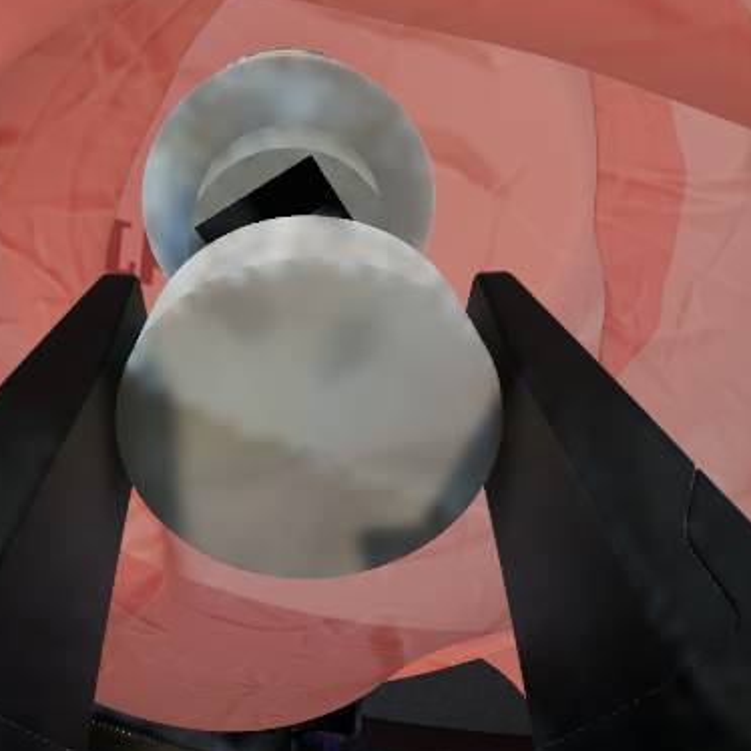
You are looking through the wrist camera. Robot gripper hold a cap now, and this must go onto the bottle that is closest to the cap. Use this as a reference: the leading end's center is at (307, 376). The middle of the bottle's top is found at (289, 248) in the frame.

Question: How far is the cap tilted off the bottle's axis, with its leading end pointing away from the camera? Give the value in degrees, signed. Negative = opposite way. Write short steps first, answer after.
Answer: Leading end at (307, 376)
10 mm back along its center line: (309, 421)
If it were straight, that would be at (310, 421)
The difference has a component of 0.0 px away from the camera
At about 7.89 px/mm, that's 0.0 / 7.89 = 0.0 mm
Its back end leans asin(0.0 / 10) = 0° that way
Answer: 0
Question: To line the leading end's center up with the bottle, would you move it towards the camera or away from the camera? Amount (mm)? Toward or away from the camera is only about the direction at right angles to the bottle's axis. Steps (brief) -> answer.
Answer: Leading end at (307, 376), bottle at (289, 248)
Gap along the axis ≈ 28.1 mm
Pushed straight on, it lands at (303, 289)
Its miss has a component of 42.0 px away from the camera
Scale that way ≈ 6.1 px/mm
Offset = 42.0 / 6.1 = 6.9 mm
Answer: towards, 6.9 mm
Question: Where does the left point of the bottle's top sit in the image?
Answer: (187, 250)
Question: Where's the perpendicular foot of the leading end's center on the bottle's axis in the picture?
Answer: (289, 324)
